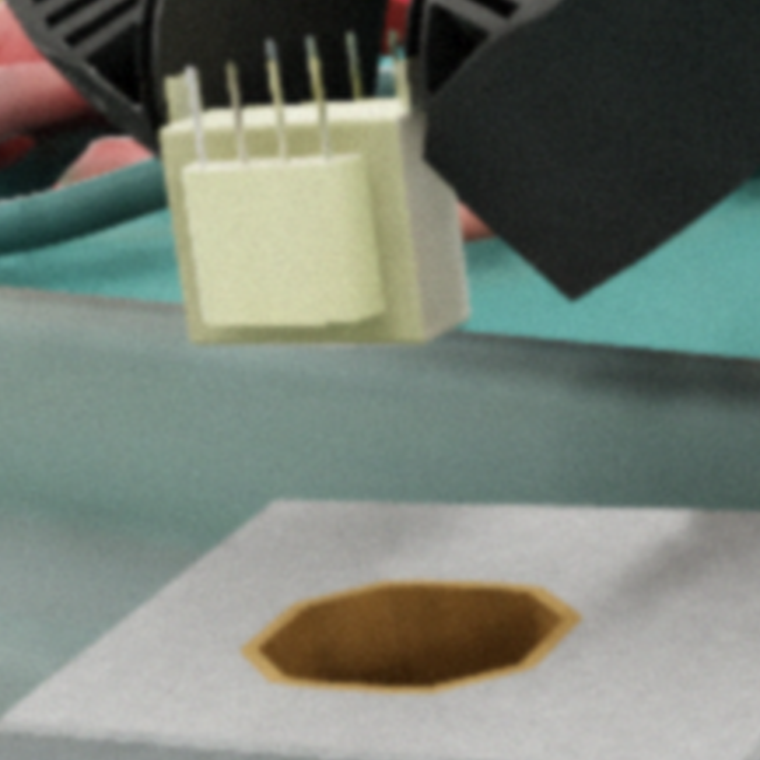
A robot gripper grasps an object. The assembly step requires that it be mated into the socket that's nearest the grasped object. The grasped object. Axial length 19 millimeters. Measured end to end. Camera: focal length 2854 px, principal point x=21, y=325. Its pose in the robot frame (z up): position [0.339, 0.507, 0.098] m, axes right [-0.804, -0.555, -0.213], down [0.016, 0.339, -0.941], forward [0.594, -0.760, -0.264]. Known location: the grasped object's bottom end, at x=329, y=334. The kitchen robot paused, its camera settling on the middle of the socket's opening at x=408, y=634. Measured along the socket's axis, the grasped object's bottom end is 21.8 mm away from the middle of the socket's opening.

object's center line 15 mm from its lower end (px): x=298, y=105
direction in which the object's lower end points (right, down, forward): [0.15, 0.97, 0.19]
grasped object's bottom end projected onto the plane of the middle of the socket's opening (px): x=389, y=643
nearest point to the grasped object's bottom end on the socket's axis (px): x=348, y=326
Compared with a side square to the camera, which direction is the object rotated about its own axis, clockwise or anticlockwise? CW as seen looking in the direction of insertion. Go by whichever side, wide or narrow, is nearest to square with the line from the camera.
clockwise
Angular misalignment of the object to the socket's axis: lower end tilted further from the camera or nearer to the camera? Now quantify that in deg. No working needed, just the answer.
nearer, 4°
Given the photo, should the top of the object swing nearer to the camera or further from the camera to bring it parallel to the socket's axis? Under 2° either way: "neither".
nearer
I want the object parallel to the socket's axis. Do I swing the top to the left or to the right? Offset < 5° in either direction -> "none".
none
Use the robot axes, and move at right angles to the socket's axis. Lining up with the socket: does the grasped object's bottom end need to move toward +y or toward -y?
-y
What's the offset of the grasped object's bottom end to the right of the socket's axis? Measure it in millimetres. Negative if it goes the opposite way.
-1.3
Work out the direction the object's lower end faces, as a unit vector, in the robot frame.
[0.01, 0.10, -1.00]
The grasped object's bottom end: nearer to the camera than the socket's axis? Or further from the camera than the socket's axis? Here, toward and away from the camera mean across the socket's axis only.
nearer
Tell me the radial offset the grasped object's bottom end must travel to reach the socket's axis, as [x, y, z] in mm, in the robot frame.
[-0.6, -1.6, 0.0]
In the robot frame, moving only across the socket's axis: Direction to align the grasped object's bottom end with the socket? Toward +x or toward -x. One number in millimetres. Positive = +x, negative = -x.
-0.6
